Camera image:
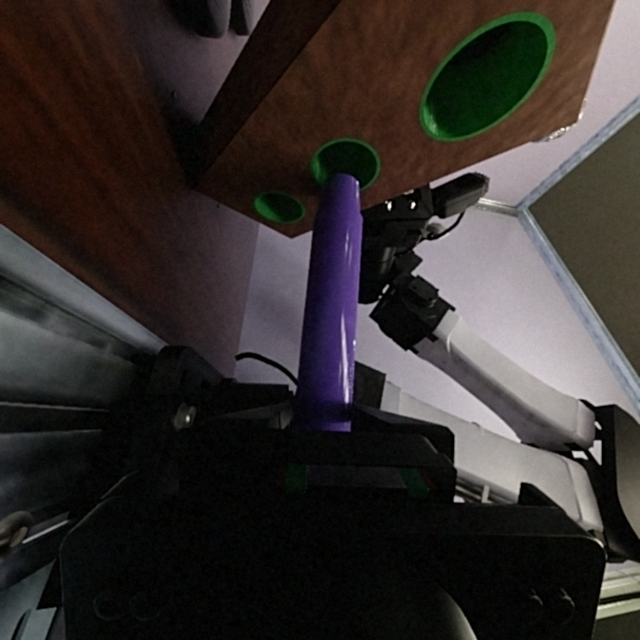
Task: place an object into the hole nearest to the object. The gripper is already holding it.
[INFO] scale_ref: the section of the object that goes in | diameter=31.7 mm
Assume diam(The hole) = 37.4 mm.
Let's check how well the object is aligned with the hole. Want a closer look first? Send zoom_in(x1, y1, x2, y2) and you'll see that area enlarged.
zoom_in(220, 90, 480, 350)
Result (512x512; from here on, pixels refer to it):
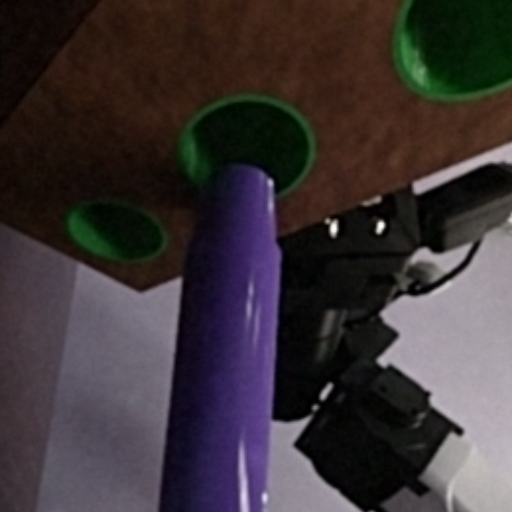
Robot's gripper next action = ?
Shift the object 1.2 cm toward the camera. Then push it straight in.
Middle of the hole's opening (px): [245, 158]
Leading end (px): [237, 189]
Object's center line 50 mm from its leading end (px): [225, 336]
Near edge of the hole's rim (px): [249, 101]
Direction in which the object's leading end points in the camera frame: [0.08, -0.99, 0.07]
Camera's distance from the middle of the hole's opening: 15.3 cm
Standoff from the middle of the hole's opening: 0.1 cm
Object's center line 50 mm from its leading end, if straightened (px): [228, 336]
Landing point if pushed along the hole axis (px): [237, 187]
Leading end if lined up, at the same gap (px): [245, 161]
